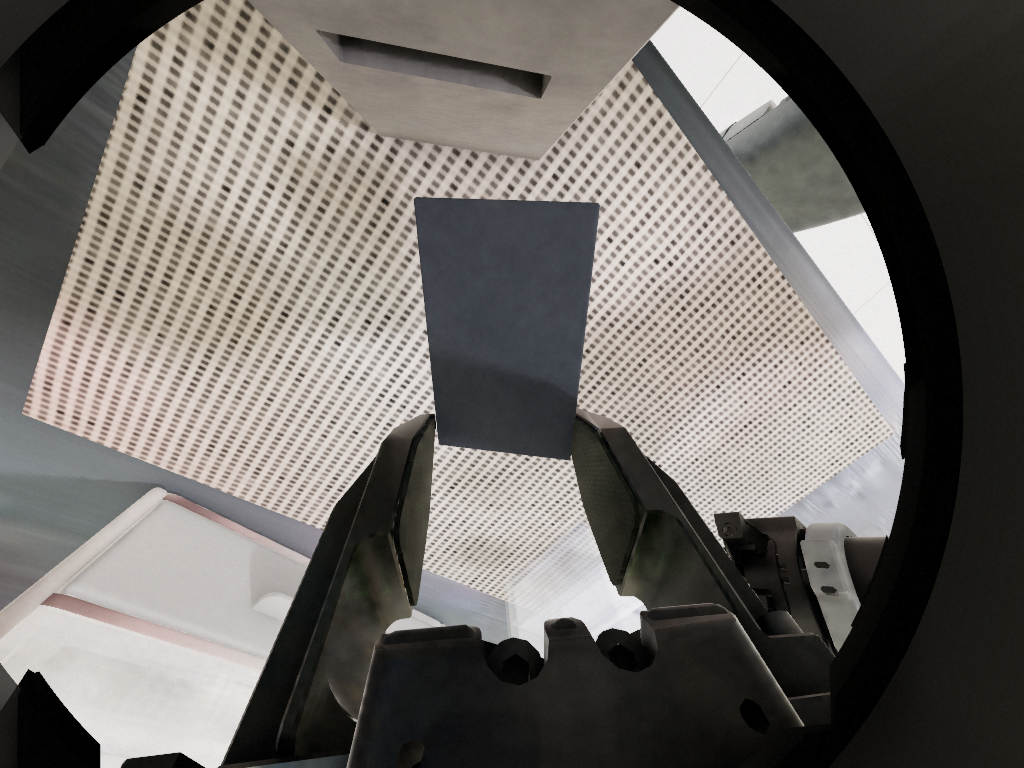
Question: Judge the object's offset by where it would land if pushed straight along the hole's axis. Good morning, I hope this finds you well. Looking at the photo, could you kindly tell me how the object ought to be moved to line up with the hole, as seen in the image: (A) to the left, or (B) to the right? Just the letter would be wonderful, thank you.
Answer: A

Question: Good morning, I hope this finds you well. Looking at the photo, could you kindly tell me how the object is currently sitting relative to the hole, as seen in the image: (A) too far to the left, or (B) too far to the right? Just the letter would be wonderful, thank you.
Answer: B

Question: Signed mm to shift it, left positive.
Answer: 16.8 mm

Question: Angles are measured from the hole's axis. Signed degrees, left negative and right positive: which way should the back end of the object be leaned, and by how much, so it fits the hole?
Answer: -4°
